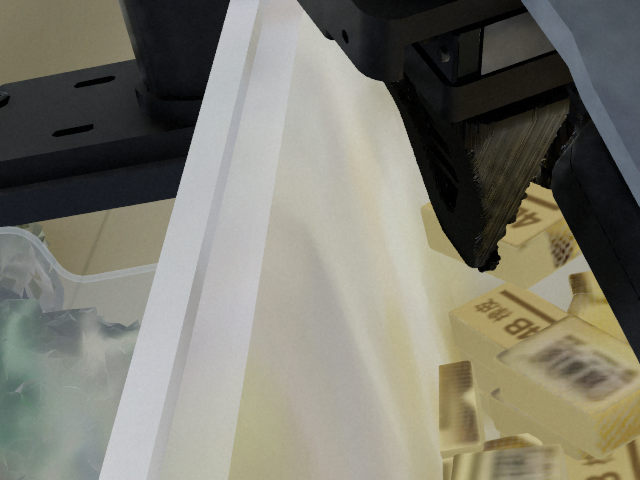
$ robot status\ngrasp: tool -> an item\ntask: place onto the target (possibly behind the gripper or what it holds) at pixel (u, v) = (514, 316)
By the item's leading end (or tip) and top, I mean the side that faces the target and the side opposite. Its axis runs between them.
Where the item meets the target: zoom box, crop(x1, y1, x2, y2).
crop(370, 110, 640, 380)
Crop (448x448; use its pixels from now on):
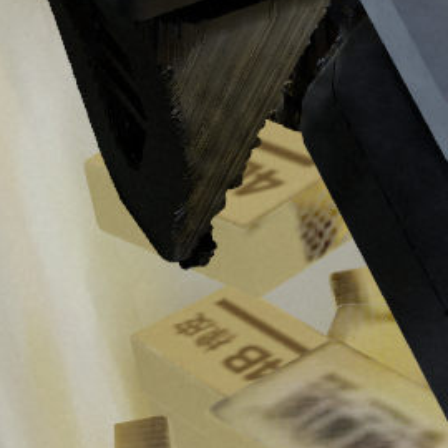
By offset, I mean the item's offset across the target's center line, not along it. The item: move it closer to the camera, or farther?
Closer
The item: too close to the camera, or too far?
Too far
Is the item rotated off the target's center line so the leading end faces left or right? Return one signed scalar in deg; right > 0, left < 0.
0
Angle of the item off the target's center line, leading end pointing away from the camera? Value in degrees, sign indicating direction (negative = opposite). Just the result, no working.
1
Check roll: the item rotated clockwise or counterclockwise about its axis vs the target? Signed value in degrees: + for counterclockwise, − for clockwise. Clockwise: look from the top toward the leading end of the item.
7
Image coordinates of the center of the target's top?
x=239, y=342
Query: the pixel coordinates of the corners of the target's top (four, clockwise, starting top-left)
x=125, y=334, x=234, y=277, x=358, y=350, x=244, y=411
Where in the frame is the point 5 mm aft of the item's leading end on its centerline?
x=227, y=196
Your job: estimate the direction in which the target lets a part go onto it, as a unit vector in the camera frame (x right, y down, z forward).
[0.22, 0.85, 0.47]
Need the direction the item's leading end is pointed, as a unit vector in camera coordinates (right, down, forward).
[0.23, 0.85, 0.48]
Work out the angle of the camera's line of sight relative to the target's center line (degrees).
58 deg
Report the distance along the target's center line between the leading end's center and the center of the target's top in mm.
15.5 mm
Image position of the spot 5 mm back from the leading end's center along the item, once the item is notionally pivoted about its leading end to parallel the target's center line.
x=227, y=196
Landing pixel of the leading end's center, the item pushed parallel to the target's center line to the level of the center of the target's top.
x=253, y=327
